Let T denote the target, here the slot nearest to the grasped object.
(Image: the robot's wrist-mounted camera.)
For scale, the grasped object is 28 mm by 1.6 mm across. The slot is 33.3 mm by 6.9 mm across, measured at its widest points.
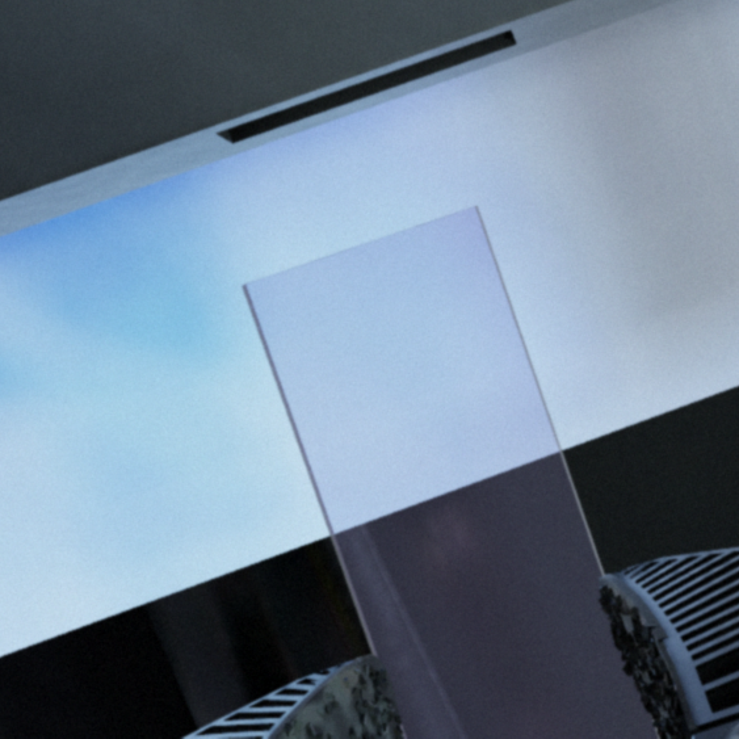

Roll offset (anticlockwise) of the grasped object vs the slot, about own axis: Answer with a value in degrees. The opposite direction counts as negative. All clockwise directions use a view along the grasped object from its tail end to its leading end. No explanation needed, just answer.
6
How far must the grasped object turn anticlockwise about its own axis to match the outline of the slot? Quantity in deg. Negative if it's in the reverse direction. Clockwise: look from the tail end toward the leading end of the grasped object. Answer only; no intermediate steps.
-6
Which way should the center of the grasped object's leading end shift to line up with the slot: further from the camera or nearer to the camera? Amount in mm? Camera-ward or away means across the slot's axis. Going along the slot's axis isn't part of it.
Nearer, 7 mm
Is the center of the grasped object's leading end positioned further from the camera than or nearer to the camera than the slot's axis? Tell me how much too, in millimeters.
Further, 7 mm
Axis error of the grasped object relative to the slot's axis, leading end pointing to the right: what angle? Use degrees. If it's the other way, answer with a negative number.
-1
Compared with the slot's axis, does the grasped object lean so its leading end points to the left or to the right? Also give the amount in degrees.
Left, 1 degree
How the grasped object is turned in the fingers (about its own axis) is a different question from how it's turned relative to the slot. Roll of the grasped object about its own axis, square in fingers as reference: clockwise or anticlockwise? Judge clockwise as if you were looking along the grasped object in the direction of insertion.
Anticlockwise
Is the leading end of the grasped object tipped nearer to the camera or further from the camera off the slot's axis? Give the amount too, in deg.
Nearer, 11 degrees
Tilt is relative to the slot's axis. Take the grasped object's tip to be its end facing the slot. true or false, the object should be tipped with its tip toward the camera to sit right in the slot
false
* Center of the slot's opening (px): (368, 88)
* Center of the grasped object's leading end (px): (358, 245)
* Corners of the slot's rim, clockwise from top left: (215, 133), (511, 29), (516, 44), (232, 143)
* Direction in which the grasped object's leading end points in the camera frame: [-0.33, -0.94, -0.06]
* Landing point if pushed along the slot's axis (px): (318, 119)
